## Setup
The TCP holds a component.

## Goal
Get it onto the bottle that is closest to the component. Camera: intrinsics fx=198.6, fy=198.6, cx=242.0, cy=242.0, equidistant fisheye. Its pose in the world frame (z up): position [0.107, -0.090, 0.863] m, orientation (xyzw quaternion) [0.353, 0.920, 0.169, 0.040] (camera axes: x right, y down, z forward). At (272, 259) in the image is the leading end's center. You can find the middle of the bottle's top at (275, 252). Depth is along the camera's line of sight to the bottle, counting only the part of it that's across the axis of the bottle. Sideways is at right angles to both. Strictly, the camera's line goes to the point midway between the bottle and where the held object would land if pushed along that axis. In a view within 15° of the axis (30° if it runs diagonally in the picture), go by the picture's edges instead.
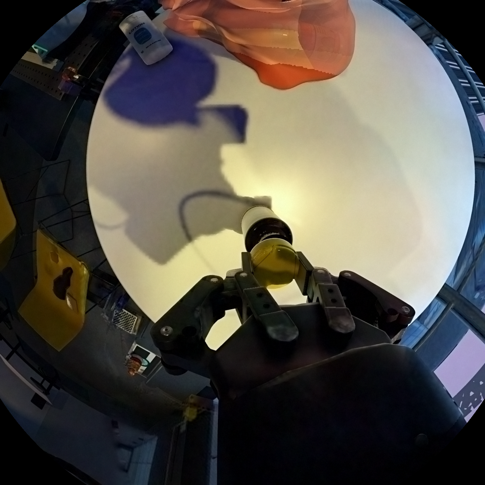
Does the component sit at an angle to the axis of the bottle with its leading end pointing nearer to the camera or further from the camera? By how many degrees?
nearer, 9 degrees
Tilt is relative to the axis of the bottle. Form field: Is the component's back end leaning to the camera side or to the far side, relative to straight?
The back end leans 9° to the far side.
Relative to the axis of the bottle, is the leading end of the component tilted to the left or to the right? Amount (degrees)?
right, 4 degrees
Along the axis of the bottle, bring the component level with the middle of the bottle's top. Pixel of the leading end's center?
(270, 254)
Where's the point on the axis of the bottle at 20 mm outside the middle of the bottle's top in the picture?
(279, 261)
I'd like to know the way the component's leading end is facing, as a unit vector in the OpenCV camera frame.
[-0.05, -0.49, 0.87]
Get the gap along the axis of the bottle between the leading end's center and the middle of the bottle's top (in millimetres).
10.8 mm
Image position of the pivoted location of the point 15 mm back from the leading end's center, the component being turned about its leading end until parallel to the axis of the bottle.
(275, 267)
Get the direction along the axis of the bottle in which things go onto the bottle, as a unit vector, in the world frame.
[0.00, 0.00, -1.00]
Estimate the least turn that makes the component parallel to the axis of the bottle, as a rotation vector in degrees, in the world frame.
[7, -6, 0]
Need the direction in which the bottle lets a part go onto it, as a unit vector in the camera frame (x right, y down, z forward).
[-0.05, -0.34, 0.94]
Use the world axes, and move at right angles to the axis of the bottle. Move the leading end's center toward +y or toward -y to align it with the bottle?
+y
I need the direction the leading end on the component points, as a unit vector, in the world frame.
[-0.11, -0.13, -0.99]
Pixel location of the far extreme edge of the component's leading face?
(280, 275)
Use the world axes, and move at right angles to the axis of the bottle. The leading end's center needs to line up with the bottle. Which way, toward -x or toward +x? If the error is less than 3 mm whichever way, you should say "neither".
-x
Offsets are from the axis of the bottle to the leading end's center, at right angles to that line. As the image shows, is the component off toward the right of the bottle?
No
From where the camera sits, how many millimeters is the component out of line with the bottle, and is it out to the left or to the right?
4.8 mm, to the left
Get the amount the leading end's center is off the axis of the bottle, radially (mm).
4.8 mm
